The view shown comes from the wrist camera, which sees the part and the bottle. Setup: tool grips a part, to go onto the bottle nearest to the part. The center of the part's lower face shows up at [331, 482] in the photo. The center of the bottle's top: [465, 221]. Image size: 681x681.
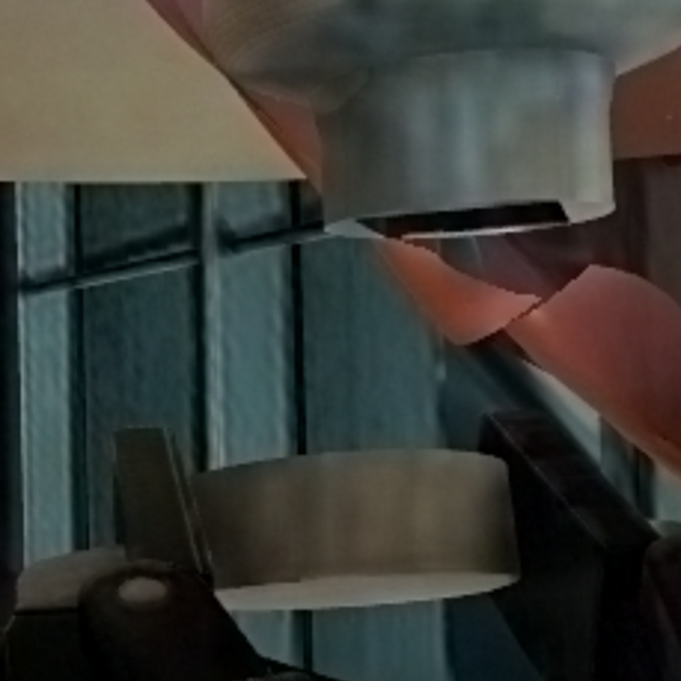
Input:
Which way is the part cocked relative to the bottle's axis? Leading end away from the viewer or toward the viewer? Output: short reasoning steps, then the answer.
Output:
If it were straight, the part would be seen about 93° from end-on
It's seen about 81° from end-on
Its rear end leans 93 - 81 = 12° toward the viewer, so its leading end points away from the viewer
So: away
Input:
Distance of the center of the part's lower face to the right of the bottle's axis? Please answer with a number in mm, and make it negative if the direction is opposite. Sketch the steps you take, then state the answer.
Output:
Leading end at [331, 482], bottle at [465, 221]
Gap along the axis ≈ 29.0 mm
Pushed straight on, it lands at [320, 235]
Its miss has a component of 145.1 px to the left
Scale that way ≈ 9.02 px/mm
Offset = 145.1 / 9.02 = 16.1 mm
So: -16.1
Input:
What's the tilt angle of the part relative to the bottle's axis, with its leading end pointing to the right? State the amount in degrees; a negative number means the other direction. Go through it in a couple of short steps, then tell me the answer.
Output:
Leading end at [331, 482]
10 mm back along its center line: [340, 569]
If it were straight, that would be at [335, 569]
The difference has a component of 5.8 px to the right
At about 8.85 px/mm, that's 5.8 / 8.85 = 0.7 mm
Its rear end leans asin(0.7 / 10) = 4° that way, so its leading end points to the left
So: -4
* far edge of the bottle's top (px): [459, 236]
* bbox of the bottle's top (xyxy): [325, 200, 614, 238]
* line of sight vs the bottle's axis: 83 deg
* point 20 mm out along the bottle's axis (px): [473, 400]
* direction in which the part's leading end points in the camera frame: [-0.05, -0.96, 0.27]
